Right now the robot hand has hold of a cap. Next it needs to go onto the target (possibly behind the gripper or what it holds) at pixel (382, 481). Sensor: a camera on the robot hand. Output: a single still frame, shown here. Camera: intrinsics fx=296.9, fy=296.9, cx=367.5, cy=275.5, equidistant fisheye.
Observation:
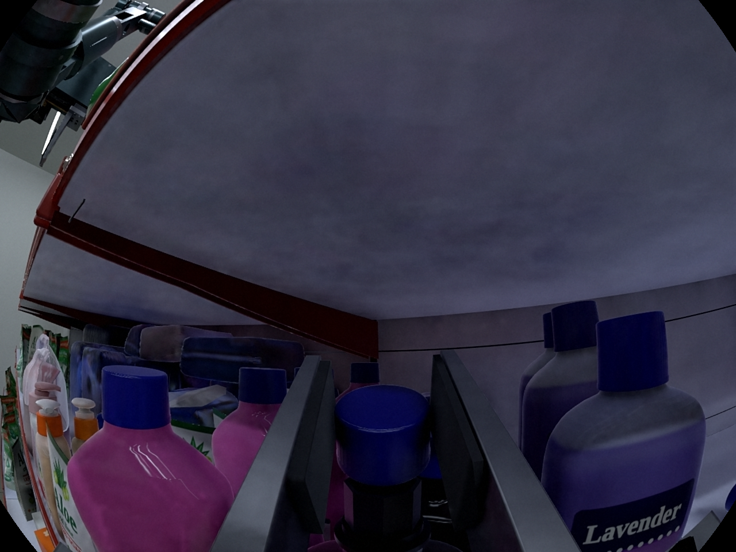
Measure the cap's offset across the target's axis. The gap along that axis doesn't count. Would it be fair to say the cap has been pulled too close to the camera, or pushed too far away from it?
pushed
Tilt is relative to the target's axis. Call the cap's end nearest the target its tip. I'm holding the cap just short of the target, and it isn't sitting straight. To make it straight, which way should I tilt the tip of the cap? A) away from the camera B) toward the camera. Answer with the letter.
B
